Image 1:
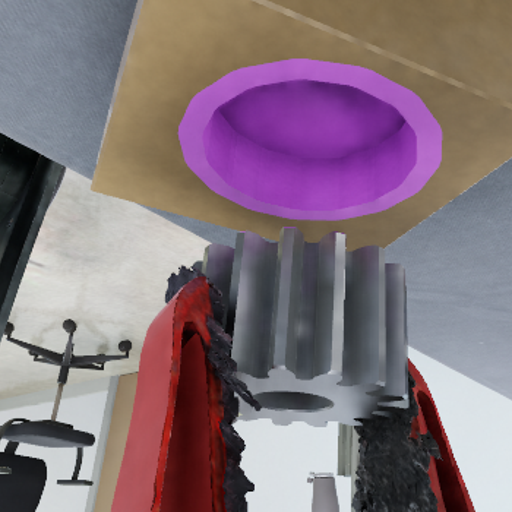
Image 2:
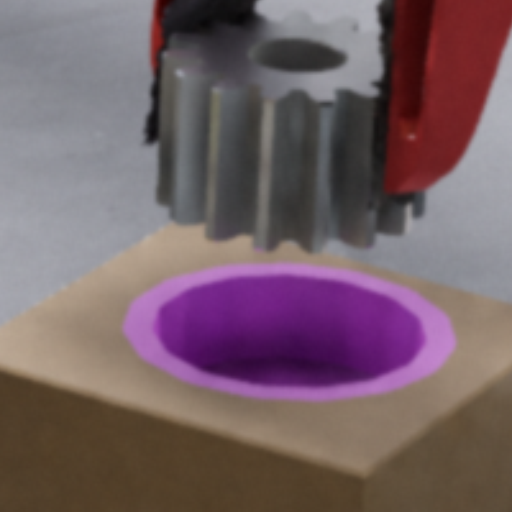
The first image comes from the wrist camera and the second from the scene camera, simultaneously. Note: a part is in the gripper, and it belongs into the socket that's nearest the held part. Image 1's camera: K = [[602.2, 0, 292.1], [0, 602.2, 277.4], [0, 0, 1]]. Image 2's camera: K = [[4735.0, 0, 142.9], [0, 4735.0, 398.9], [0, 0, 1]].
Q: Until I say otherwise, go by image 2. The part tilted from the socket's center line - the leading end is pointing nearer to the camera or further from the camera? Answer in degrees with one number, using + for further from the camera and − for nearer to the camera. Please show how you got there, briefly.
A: If it were straight, the part would be seen about 67° from end-on
It's seen about 68° from end-on
Its tail end leans 68 - 67 = 1° further from the camera, so its leading end points nearer to the camera
So: -1
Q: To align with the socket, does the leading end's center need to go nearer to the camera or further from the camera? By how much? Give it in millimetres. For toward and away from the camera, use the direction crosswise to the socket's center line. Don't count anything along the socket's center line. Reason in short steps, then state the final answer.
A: Image 2: leading end at (289, 204), socket at (289, 329)
Image 1: leading end at (299, 279), socket at (309, 155)
Let g be the gap along the axis, d the offset away from image 2's camera, and s the offset to the right in image 2
s ≈ -1.0 mm
In image 2 it looks 19.8 mm out along the axis: 0.91 g + 0.41 d = 19.8
In image 1 it looks 24.4 mm out along the axis: 0.81 g - 0.58 d - 0.05 s = 24.4
Solving: g = 25.0 mm, d = -7.1 mm
So: Further, 7.1 mm
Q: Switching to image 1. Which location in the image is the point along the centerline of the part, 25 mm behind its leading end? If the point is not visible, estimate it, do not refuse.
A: (291, 402)
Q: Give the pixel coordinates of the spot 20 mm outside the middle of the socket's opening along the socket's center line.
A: (303, 241)
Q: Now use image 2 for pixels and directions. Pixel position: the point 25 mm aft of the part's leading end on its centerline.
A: (298, 54)
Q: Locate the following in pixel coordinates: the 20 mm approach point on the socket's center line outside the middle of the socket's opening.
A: (295, 215)
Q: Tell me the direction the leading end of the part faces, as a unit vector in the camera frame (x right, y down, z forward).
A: [-0.04, 0.91, 0.41]
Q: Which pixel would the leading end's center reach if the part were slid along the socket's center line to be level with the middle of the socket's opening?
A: (282, 347)
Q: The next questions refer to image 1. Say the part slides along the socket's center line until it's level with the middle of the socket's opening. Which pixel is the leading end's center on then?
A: (306, 175)
